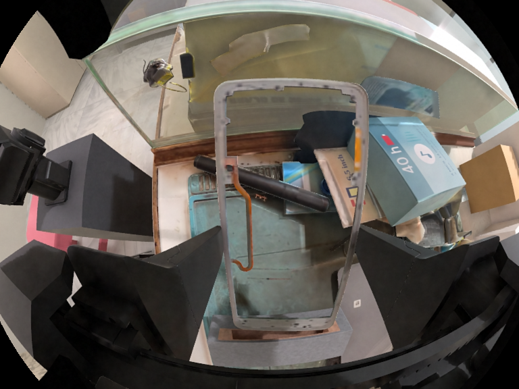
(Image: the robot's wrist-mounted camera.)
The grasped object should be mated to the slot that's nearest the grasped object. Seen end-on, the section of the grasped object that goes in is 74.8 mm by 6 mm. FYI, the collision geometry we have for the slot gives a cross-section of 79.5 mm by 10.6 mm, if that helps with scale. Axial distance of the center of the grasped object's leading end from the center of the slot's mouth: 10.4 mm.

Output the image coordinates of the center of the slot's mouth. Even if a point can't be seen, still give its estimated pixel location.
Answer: (280, 333)

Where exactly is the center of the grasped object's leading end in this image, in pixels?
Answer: (283, 328)

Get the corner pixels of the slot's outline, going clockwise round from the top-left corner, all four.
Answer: (231, 329), (325, 323), (329, 331), (230, 339)

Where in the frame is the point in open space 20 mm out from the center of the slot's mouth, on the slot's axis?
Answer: (281, 317)

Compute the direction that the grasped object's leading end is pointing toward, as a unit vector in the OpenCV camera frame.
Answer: [0.02, 0.96, 0.27]

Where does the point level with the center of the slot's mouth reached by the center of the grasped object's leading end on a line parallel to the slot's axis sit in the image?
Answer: (283, 336)

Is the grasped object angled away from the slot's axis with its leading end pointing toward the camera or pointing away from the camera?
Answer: Away

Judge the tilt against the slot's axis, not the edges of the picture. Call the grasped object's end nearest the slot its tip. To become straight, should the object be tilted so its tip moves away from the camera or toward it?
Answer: It should be tilted so its tip moves toward the camera.

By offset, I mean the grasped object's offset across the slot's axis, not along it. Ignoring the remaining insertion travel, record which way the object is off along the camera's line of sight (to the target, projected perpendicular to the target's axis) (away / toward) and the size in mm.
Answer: Toward, 3 mm

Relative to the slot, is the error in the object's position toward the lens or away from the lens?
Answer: Toward the lens

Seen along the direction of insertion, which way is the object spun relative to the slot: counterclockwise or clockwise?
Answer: It's spun clockwise.

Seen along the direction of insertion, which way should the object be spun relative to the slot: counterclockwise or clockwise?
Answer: It should be spun counterclockwise.

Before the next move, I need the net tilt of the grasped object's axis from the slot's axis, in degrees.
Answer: 5.2
